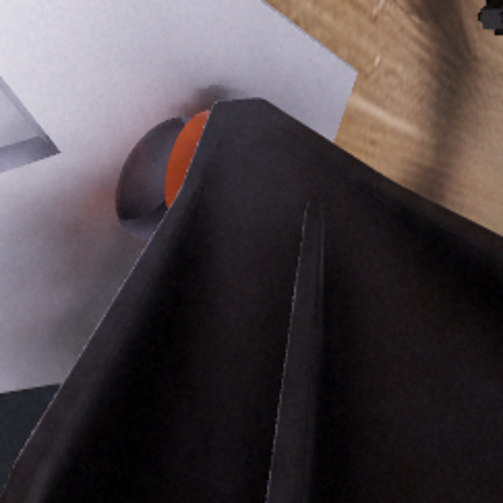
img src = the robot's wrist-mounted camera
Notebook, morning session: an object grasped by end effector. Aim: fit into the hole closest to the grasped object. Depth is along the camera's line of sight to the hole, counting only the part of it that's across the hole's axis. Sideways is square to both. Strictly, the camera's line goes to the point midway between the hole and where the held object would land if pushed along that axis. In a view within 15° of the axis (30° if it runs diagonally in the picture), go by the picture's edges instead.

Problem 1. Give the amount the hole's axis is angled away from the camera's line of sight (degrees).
46.9

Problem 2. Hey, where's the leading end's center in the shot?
(199, 167)

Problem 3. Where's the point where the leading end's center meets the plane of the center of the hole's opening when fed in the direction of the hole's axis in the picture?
(179, 155)

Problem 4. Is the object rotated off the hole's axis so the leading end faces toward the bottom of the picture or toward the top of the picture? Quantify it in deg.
11.2 deg down

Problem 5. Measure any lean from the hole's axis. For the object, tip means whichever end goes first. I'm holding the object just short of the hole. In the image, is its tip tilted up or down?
Down

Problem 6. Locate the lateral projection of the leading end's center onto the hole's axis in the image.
(190, 190)

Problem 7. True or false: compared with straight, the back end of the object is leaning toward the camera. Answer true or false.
false

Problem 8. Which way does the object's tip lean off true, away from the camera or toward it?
Toward

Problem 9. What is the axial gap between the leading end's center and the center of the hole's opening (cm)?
0.78

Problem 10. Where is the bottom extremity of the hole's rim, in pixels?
(136, 237)

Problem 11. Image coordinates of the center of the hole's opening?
(169, 177)

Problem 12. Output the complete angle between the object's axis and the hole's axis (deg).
14.3
